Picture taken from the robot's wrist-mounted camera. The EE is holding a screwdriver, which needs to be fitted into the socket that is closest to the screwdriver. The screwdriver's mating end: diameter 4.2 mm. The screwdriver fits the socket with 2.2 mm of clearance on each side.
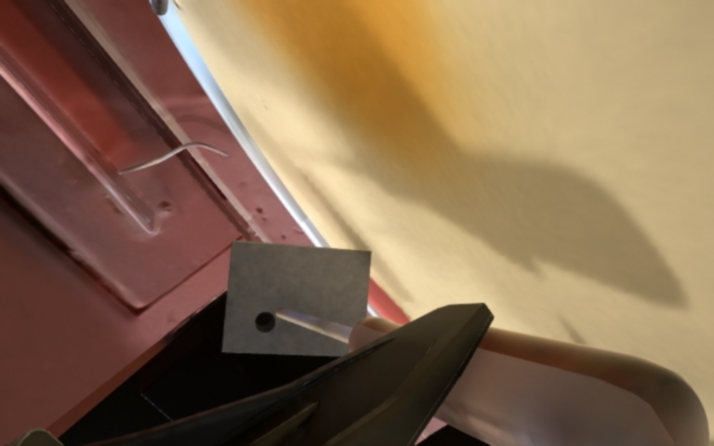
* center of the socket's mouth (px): (265,322)
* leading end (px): (280,312)
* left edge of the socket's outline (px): (254,322)
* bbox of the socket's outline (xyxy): [254, 312, 275, 332]
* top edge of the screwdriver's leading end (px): (280,307)
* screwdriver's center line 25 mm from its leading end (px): (303,320)
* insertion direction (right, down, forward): [-0.22, 0.05, 0.97]

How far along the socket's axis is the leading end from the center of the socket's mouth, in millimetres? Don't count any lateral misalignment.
Can't tell exactly from nearly end-on: about 0 to 18 mm. A look from the side would settle it.
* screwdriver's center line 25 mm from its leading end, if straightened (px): (286,320)
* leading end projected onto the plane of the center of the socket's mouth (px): (277,308)

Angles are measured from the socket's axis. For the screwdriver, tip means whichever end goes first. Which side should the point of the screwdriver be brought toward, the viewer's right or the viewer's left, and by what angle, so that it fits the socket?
The viewer's right, 14°

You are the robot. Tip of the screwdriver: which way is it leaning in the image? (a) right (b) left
b

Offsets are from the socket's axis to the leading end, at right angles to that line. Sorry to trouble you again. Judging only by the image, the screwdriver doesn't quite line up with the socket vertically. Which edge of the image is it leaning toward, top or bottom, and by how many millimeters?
Top, 6 mm
